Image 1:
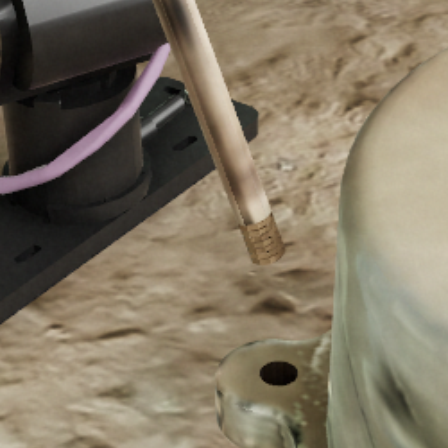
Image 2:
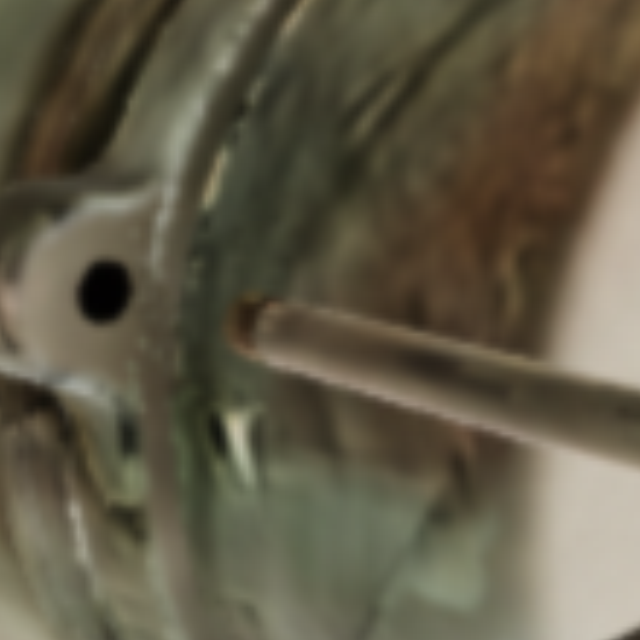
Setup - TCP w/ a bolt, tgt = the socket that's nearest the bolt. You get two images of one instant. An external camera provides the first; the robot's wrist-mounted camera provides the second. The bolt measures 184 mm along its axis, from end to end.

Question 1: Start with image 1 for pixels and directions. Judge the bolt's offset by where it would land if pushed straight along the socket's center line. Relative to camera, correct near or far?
Near

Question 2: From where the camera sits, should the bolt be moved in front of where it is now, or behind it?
in front

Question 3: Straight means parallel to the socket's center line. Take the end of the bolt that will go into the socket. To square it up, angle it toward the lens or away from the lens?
Away from the lens

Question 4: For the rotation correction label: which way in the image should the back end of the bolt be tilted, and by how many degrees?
Right, 18.0°

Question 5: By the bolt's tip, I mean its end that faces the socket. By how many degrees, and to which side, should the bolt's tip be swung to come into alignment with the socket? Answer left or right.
18.0 degrees, left

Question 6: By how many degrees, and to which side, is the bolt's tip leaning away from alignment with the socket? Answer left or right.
18.0 degrees, right

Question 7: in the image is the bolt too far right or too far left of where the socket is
too far left

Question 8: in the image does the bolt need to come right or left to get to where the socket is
right

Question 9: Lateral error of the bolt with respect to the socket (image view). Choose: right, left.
Left
